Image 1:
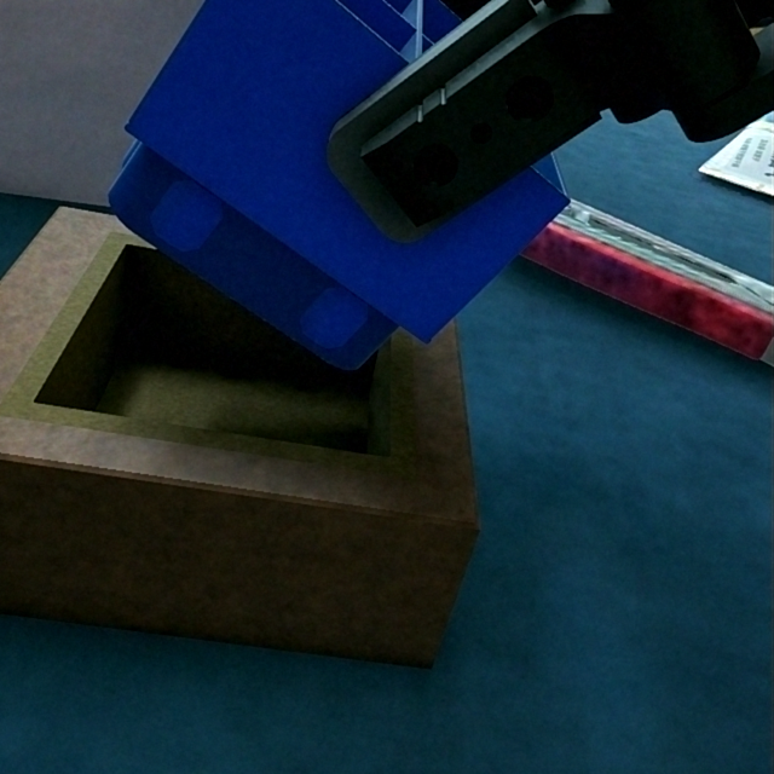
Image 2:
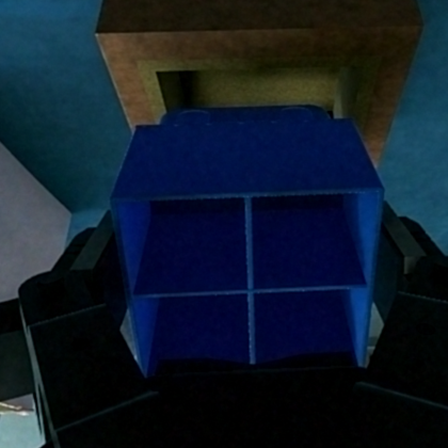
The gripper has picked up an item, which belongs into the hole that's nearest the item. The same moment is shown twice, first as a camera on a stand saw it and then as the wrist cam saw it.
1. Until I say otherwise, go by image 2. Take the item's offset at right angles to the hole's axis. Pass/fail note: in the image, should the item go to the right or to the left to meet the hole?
To the right
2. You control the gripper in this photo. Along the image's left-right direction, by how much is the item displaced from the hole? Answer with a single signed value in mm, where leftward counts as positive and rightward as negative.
+5.5 mm
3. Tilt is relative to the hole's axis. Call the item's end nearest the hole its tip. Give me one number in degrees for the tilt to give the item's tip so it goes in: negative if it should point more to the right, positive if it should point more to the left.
-2°
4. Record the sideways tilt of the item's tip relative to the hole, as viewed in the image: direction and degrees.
Left, 2°
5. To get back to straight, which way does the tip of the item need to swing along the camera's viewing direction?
Toward the camera
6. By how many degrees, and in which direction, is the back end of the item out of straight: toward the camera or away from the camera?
28°, toward the camera
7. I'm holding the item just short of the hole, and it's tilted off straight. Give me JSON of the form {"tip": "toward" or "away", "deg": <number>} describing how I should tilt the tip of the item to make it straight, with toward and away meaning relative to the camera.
{"tip": "toward", "deg": 28}
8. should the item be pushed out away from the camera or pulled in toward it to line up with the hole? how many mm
pushed out away from the camera, 0.9 mm
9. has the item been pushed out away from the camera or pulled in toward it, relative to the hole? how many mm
pulled in toward the camera, 0.9 mm
